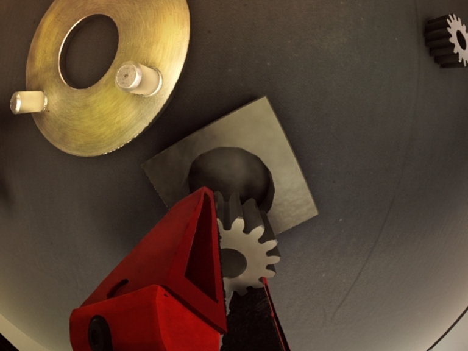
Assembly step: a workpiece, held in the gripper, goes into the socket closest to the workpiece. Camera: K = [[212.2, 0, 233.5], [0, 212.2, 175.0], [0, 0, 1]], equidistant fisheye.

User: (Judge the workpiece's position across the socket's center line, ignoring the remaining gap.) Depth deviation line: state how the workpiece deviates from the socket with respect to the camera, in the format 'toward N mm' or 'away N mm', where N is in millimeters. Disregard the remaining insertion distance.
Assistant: away 17.4 mm

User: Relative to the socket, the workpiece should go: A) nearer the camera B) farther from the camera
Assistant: A

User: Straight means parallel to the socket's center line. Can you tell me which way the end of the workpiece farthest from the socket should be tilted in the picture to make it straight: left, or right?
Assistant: Left
